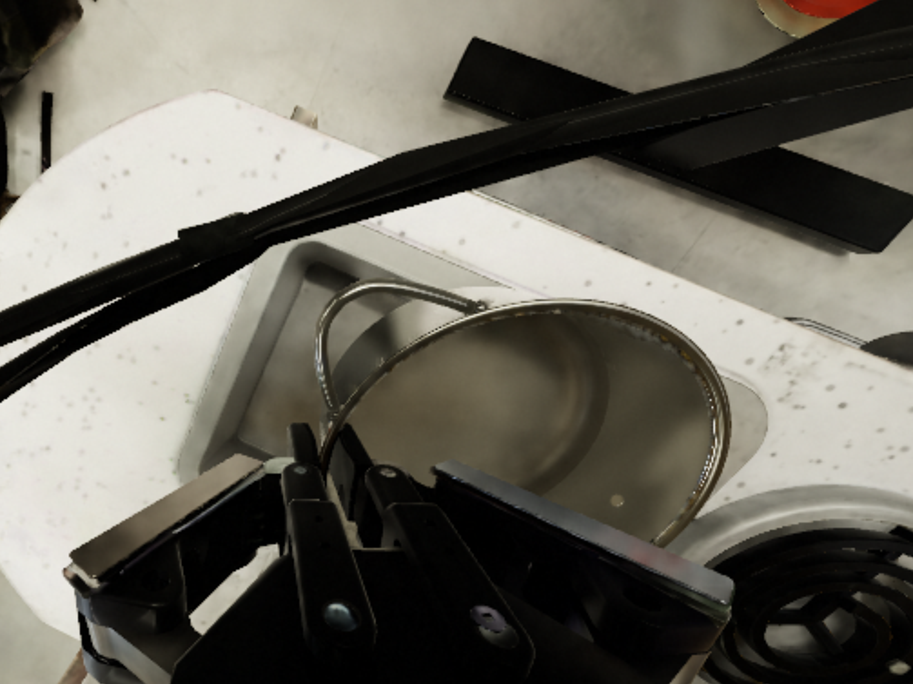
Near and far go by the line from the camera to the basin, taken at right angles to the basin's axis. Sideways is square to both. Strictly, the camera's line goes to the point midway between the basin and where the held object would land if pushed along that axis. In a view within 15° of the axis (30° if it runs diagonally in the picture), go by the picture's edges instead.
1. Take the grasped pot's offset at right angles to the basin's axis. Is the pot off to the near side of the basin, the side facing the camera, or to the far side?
near

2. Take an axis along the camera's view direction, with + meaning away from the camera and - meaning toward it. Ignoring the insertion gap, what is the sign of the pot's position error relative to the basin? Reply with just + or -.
-

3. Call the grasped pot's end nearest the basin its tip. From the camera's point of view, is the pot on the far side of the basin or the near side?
The near side

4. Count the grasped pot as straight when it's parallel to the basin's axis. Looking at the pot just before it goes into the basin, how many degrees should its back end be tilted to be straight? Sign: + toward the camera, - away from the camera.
+10°

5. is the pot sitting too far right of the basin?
yes

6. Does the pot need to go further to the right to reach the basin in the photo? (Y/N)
N
